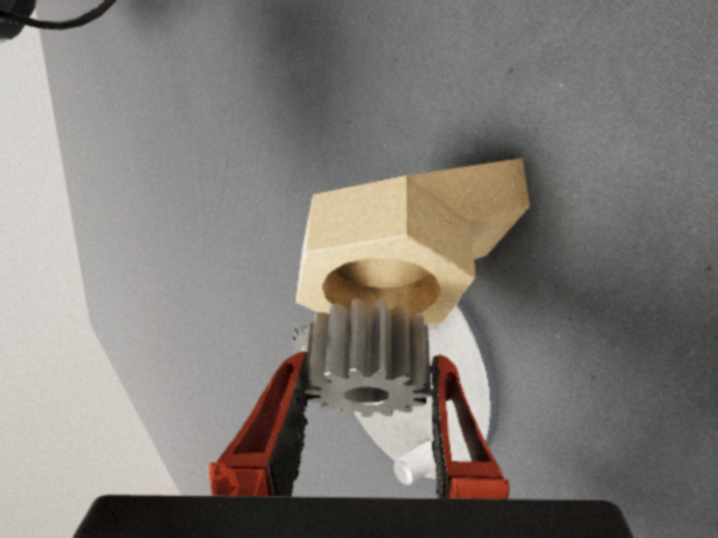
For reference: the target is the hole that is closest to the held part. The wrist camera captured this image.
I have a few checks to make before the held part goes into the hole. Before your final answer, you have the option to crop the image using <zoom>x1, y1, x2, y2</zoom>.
<zoom>220, 190, 460, 430</zoom>
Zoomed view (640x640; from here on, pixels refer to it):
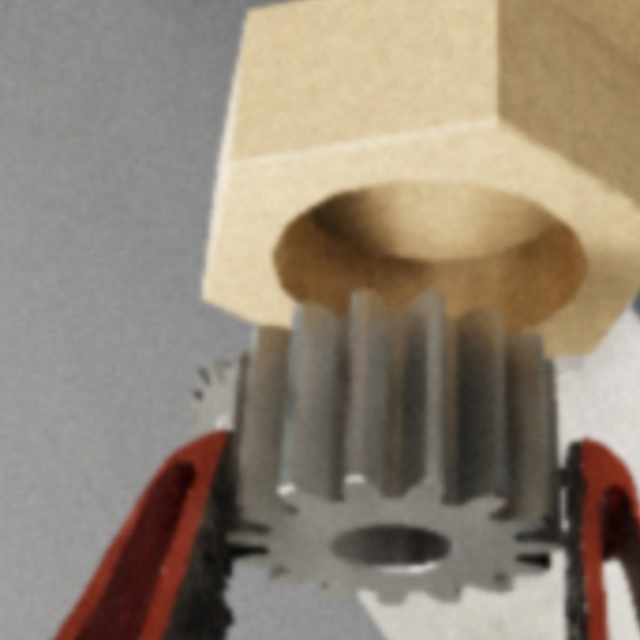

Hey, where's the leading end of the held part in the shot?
[397, 369]

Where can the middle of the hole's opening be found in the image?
[429, 269]

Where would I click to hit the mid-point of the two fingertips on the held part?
[401, 440]

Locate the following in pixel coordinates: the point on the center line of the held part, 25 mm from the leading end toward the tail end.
[392, 547]

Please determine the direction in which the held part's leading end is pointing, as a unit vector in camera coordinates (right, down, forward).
[0.04, -0.82, 0.57]

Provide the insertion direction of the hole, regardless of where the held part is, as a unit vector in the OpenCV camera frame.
[0.04, -0.83, 0.56]

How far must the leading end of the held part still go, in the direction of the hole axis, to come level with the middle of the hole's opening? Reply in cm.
1.33 cm

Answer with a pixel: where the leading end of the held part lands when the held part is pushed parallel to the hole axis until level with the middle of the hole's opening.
[400, 285]

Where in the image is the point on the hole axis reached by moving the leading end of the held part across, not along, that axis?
[427, 355]

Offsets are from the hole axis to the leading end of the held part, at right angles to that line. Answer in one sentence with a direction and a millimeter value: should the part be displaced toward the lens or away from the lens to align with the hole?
It should be displaced 4.4 mm toward the lens.
